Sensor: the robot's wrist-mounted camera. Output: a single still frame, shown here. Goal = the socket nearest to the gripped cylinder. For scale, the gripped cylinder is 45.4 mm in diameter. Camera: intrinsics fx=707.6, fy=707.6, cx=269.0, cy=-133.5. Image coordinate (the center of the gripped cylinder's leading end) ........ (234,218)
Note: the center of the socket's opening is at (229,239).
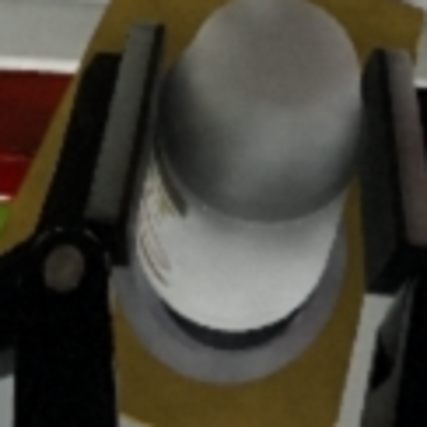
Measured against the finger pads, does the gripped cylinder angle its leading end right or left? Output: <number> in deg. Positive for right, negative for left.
0

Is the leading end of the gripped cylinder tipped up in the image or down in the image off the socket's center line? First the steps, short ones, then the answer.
Leading end at (234,218)
50 mm back along its center line: (264,109)
If it were straight, that would be at (225,183)
The difference has a component of 76.4 px up in the image
At about 5.87 px/mm, that's 76.4 / 5.87 = 13.0 mm
Its back end leans asin(13.0 / 50) = 15° that way, so its leading end points down in the image
=> down

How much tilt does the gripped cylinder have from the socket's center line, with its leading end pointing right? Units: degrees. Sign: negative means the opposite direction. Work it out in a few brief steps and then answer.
Leading end at (234,218)
50 mm back along its center line: (264,109)
If it were straight, that would be at (225,183)
The difference has a component of 36.8 px right
At about 5.57 px/mm, that's 36.8 / 5.57 = 6.6 mm
Its back end leans asin(6.6 / 50) = 8° that way, so its leading end points left
=> -8

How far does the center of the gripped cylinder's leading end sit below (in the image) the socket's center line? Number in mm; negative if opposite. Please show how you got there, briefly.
Leading end at (234,218), socket at (229,239)
Gap along the axis ≈ 9.1 mm
Pushed straight in, it lands at (235,223)
Its miss has a component of 15.9 px up in the image
Scale that way ≈ 4.62 px/mm
Offset = 15.9 / 4.62 = 3.4 mm
=> -3.4
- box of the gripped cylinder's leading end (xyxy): [135, 127, 330, 330]
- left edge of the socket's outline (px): (132,239)
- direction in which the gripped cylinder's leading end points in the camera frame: [-0.14, 0.74, 0.66]
